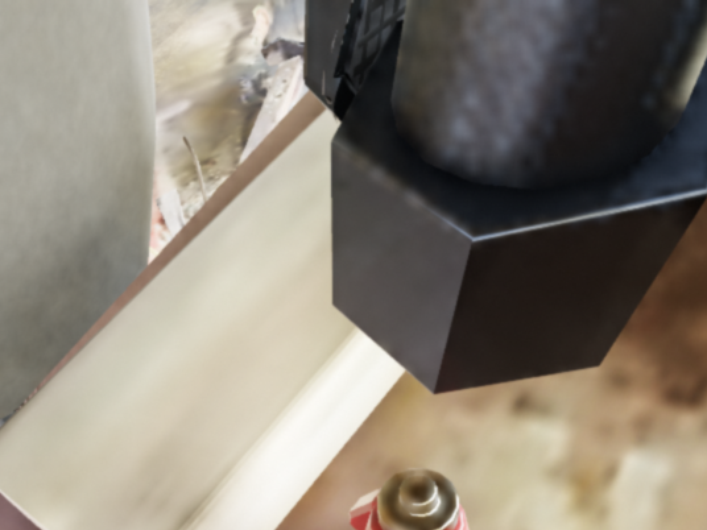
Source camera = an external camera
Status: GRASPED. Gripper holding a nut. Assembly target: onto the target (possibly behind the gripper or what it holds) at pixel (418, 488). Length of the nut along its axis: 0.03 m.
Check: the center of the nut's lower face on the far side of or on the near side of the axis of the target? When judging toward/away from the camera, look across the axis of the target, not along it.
Far side
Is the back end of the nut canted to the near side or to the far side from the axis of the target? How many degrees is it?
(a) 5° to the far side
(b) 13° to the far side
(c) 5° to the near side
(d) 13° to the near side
c
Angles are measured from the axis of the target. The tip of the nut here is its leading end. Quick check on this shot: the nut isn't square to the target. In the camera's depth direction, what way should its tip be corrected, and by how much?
Toward the camera, 5°
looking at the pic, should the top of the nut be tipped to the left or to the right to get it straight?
left
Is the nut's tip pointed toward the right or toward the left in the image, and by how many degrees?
Toward the left, 6°
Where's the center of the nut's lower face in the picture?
(477, 281)
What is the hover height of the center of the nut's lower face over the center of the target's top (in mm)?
33.4 mm
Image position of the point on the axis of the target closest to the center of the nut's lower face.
(427, 294)
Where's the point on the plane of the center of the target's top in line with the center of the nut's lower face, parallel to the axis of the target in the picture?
(450, 481)
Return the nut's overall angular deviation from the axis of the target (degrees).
7°
